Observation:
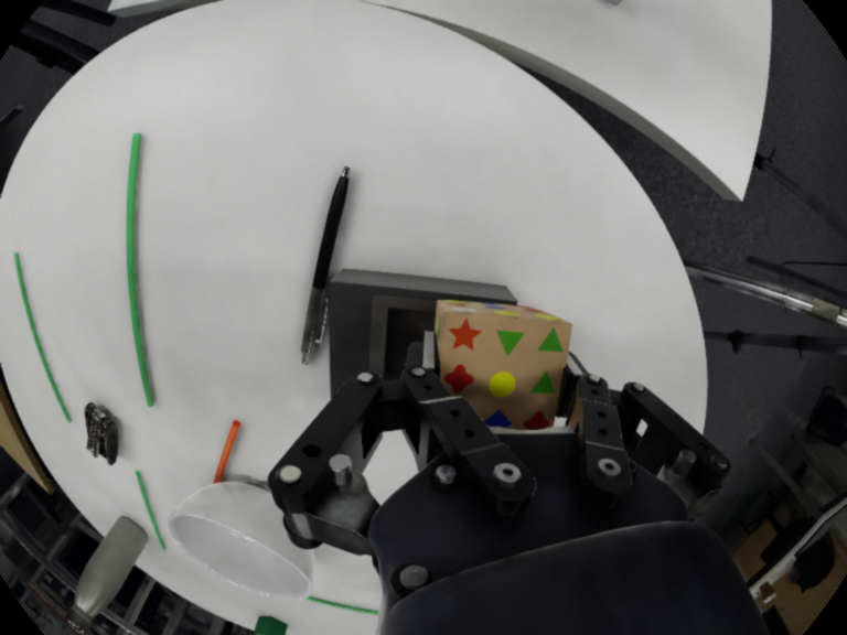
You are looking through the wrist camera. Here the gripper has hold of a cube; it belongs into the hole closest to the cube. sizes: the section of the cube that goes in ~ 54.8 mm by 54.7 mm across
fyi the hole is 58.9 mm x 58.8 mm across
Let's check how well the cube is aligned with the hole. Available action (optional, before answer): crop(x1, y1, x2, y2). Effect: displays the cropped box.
crop(300, 190, 650, 540)
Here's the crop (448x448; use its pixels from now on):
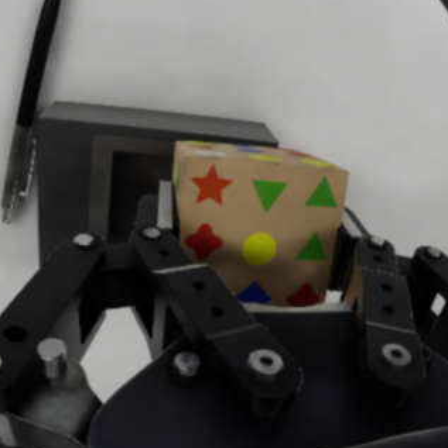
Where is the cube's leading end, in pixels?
(232, 205)
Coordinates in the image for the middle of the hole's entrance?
(168, 217)
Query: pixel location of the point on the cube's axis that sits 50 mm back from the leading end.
(256, 242)
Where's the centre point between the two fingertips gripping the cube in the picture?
(240, 207)
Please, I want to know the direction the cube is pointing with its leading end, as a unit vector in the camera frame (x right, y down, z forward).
[0.01, -0.15, 0.99]
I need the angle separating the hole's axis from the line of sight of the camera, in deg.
28.3°
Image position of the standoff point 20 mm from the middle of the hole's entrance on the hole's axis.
(168, 240)
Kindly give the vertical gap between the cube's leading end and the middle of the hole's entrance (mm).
5.4 mm
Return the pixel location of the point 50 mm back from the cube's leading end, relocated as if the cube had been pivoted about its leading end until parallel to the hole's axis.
(251, 272)
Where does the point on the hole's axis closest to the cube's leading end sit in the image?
(168, 223)
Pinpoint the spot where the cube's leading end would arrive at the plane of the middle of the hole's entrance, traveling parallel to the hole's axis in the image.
(230, 200)
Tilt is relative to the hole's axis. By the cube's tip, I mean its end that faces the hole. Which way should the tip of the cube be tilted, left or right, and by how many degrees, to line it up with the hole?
Right, 2.7 degrees
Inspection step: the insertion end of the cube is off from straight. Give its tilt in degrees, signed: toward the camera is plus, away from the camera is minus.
-12.3°
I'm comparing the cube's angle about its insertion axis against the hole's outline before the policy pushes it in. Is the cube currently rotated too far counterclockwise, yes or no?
Yes.
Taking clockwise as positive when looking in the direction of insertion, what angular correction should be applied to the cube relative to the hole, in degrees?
2.1°
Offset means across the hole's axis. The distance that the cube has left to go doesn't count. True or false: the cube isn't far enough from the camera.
True
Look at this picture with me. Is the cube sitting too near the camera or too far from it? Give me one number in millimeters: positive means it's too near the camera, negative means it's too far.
+4.2 mm
